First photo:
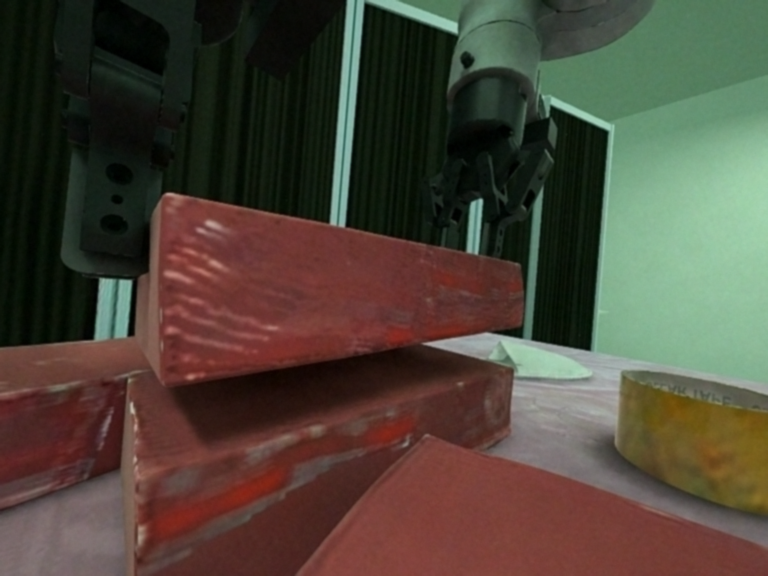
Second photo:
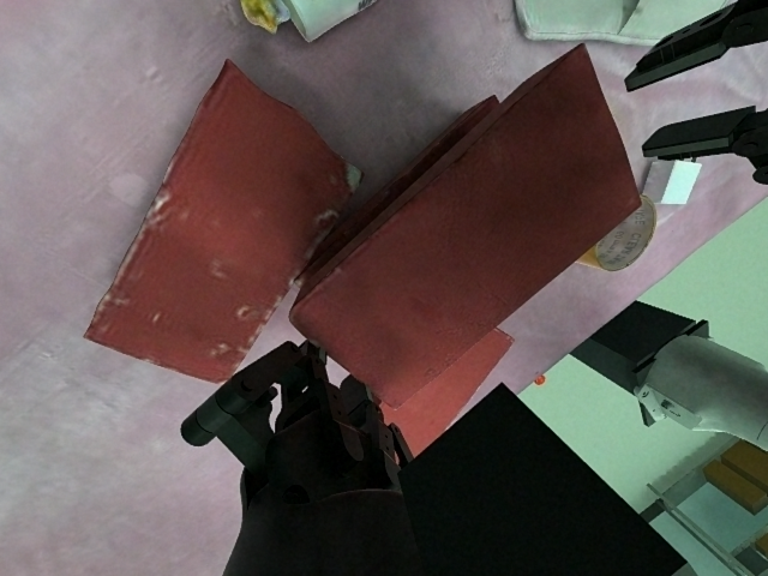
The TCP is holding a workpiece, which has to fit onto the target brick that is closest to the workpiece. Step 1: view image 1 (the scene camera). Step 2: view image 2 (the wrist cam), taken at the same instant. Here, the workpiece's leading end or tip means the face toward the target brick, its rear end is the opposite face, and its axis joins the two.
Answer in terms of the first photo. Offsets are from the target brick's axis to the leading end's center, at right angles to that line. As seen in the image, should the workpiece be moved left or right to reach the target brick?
Left
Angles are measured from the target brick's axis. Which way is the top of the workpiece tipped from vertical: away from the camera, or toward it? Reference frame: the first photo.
away
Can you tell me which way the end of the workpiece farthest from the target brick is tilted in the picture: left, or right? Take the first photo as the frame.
Left
